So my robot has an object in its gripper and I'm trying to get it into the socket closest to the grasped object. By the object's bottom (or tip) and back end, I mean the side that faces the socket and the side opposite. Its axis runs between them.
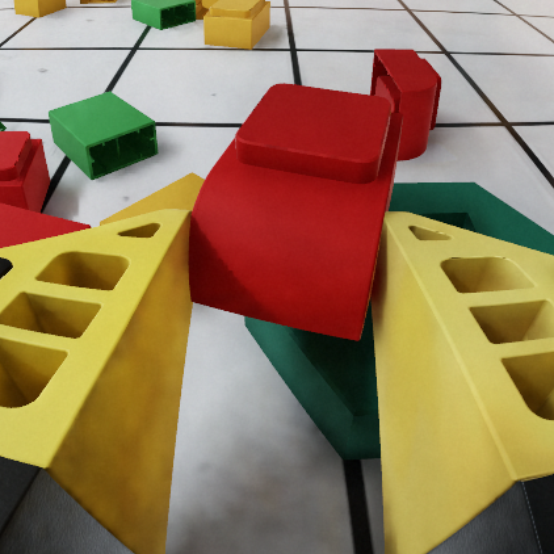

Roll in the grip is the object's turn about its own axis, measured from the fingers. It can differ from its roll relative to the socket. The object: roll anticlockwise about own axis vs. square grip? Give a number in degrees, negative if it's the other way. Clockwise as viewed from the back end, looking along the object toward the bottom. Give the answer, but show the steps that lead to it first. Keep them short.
Across its bottom, its midline runs from (230, 221) to (380, 250)
Square in the fingers, that would run from (226, 234) to (380, 237)
So it's rolled about 15° clockwise
=> -15

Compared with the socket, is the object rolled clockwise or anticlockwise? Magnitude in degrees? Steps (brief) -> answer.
Across its bottom, its midline runs from (230, 221) to (380, 250)
Matched to the socket, that would run from (226, 234) to (380, 237)
So it's rolled about 16° clockwise
=> 16° clockwise

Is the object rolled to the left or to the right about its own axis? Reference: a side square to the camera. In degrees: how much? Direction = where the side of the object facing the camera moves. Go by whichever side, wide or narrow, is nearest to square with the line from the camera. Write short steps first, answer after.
Across its bottom, its midline runs from (230, 221) to (380, 250)
Square to the camera, that would run from (226, 231) to (380, 240)
So it's rolled about 12° to the left
=> 12° left

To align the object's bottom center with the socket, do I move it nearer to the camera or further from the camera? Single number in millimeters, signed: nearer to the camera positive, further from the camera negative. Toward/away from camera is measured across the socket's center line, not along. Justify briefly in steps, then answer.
Bottom at (303, 237), socket at (432, 270)
Gap along the axis ≈ 22.1 mm
Pushed straight in, it lands at (299, 308)
Its miss has a component of 57.7 px nearer to the camera
Scale that way ≈ 2.88 px/mm
Offset = 57.7 / 2.88 = 20.0 mm
=> -20.0

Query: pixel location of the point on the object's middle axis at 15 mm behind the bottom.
(306, 177)

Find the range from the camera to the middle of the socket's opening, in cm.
14.1 cm

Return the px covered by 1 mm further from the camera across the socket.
2.6

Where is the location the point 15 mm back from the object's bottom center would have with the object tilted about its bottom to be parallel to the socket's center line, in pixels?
(307, 176)

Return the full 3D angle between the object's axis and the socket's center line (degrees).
1
